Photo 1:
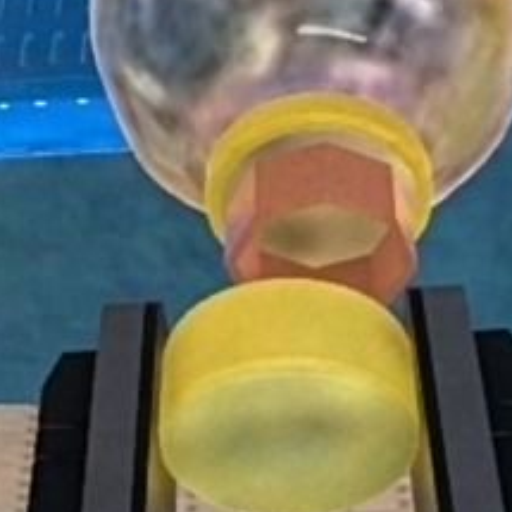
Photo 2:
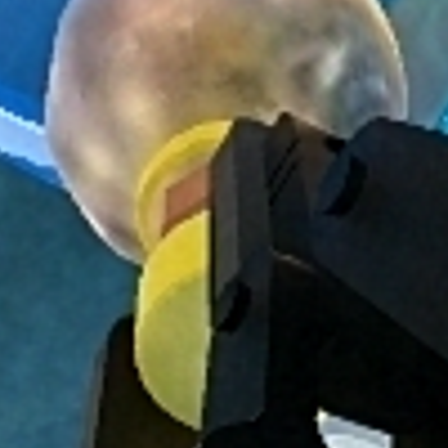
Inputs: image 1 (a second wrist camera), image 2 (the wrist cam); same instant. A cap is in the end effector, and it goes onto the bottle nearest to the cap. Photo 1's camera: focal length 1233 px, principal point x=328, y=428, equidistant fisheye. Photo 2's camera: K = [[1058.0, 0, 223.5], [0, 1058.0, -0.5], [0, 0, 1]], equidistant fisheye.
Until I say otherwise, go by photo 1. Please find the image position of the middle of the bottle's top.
x=321, y=264

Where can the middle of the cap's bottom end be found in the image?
x=287, y=358

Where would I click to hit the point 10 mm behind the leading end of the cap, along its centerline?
x=289, y=426

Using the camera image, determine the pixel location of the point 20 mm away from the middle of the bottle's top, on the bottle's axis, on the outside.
x=326, y=389

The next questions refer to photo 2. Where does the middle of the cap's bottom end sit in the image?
x=249, y=293

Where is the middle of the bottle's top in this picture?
x=235, y=259

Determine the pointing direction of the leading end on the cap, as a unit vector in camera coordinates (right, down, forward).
[-0.03, -0.34, 0.94]

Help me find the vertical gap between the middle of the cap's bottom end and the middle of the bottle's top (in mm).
15

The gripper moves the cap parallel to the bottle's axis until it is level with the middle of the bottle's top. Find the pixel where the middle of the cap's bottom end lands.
x=245, y=235

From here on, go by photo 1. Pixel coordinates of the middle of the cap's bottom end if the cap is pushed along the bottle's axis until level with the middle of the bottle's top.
x=287, y=270

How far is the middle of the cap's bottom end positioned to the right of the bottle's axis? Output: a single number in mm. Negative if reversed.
-4

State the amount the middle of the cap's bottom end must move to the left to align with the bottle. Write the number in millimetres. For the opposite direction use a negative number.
-4

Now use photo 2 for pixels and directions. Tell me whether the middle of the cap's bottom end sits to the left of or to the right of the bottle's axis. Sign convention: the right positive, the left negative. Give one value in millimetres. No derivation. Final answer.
2

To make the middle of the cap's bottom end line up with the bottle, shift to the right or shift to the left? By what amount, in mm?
2 mm left
